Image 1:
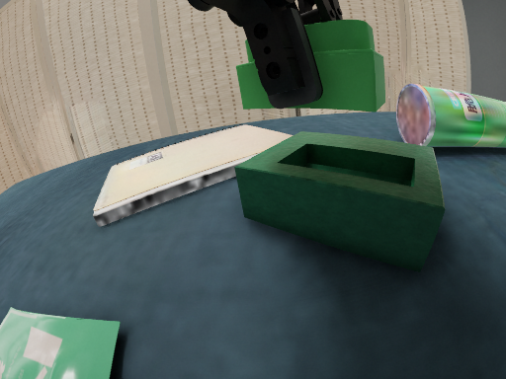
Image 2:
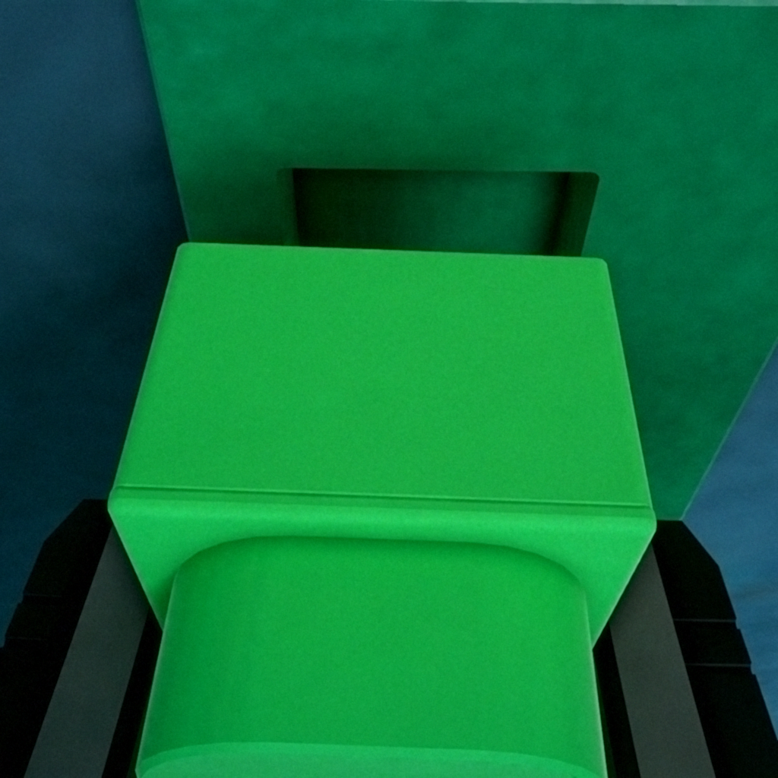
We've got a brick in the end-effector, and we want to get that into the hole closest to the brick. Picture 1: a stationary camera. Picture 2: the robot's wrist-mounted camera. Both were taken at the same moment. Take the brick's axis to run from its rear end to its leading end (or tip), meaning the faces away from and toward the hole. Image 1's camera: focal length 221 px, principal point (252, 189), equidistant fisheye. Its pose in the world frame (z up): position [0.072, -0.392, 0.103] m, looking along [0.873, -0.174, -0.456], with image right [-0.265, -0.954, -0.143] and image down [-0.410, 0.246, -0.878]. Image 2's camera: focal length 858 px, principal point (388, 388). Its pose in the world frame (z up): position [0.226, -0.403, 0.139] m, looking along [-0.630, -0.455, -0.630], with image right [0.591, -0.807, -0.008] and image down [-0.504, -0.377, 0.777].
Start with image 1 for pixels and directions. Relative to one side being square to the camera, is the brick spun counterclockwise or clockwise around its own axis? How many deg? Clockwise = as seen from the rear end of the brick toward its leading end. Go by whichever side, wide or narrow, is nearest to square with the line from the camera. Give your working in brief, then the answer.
Across its leading end, its midline runs from (261, 103) to (381, 106)
Square to the camera, that would run from (250, 108) to (379, 102)
So it's rolled about 25° clockwise
=> clockwise, 25°
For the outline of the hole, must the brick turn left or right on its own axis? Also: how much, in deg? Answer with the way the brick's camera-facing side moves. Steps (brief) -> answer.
Across its leading end, its midline runs from (261, 103) to (381, 106)
Matched to the hole, that would run from (261, 104) to (381, 106)
So it's rolled about 1° left
=> right, 1°
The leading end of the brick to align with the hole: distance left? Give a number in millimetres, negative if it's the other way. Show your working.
Leading end at (314, 102), hole at (350, 159)
Gap along the axis ≈ 28.7 mm
Pushed straight in, it lands at (317, 158)
Its miss has a component of 32.6 px left
Scale that way ≈ 1.93 px/mm
Offset = 32.6 / 1.93 = 16.9 mm
=> -16.9
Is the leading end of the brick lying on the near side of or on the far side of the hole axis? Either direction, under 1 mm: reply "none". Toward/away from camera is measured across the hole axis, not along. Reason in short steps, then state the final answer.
Image 1: leading end at (314, 102), hole at (350, 159)
Image 2: leading end at (384, 482), hole at (424, 370)
Let g be the gap along the axis, d the offset away from image 1's camera, and s the offset to the right in image 1
s ≈ -16.9 mm
In image 1 it looks 26.5 mm out along the axis: 0.94 g + 0.35 d + 0.03 s = 26.5
In image 2 it looks -4.4 mm across the axis (right is positive): 0.96 d + 0.28 s = -4.4
Solving: g = 28.6 mm, d = 0.3 mm
=> none
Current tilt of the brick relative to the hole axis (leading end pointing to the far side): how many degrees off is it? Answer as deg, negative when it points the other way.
1
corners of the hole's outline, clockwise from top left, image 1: (276, 162), (306, 143), (415, 158), (414, 187)
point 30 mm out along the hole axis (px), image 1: (349, 99)
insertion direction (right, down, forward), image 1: [0.14, 0.88, 0.46]
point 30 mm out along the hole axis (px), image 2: (429, 567)
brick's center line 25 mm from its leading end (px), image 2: (374, 733)
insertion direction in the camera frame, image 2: [0.01, -0.78, 0.63]
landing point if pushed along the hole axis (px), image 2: (387, 286)
